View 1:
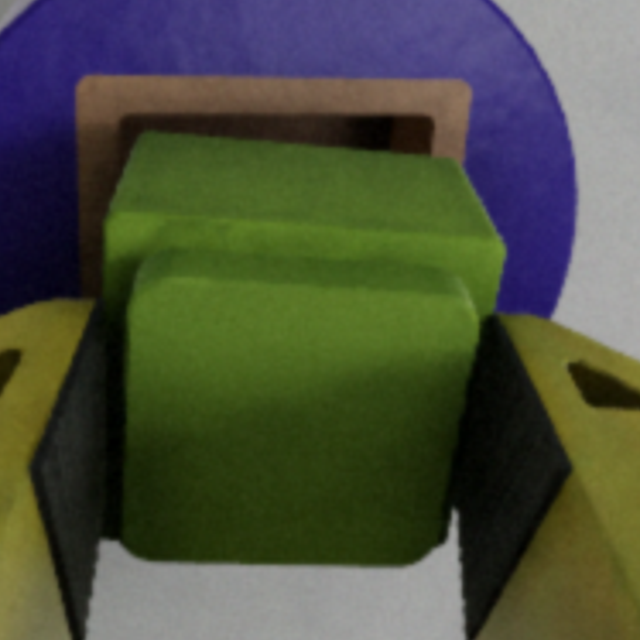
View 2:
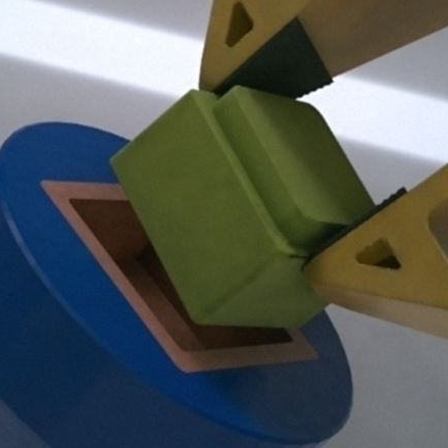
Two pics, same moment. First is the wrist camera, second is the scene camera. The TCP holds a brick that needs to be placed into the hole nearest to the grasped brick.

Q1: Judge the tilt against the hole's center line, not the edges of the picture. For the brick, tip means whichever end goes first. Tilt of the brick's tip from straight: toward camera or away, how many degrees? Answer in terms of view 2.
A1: Away, 2.2°
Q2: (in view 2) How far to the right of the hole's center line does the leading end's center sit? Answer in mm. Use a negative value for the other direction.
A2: 0.0
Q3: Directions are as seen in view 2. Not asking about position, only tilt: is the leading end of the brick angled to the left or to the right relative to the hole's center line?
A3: Left
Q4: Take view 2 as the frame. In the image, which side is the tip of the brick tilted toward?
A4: Left
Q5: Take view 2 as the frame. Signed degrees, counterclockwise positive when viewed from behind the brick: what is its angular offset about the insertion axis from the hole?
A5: -2.6
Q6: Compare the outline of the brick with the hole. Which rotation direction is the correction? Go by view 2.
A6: Counterclockwise
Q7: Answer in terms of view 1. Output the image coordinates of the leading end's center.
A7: (287, 287)
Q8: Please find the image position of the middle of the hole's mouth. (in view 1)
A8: (277, 260)
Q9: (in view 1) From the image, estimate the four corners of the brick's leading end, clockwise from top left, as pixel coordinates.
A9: (137, 128), (462, 157), (415, 421), (124, 408)
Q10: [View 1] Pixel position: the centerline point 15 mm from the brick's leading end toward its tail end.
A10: (291, 370)
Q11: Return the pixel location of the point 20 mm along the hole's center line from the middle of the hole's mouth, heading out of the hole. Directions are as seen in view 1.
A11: (315, 355)
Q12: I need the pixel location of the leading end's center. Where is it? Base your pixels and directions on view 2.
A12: (205, 245)
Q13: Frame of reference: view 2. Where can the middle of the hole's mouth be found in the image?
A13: (183, 271)
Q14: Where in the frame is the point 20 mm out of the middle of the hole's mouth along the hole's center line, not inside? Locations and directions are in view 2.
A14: (256, 186)
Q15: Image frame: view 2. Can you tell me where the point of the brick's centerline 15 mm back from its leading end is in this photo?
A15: (271, 192)
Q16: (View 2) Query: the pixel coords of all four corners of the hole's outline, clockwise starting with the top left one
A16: (65, 198), (184, 202), (295, 342), (182, 352)
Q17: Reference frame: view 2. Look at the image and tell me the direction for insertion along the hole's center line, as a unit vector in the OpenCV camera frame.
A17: [-0.59, 0.71, 0.38]
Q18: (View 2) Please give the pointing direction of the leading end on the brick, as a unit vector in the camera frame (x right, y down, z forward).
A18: [-0.70, 0.59, 0.41]
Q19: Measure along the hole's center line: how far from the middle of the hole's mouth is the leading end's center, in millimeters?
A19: 6.1 mm
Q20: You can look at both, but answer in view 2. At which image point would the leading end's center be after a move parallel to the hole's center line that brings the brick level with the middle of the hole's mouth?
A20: (183, 271)
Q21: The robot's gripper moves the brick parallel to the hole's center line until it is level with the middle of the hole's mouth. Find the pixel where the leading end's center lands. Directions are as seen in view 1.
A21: (277, 262)
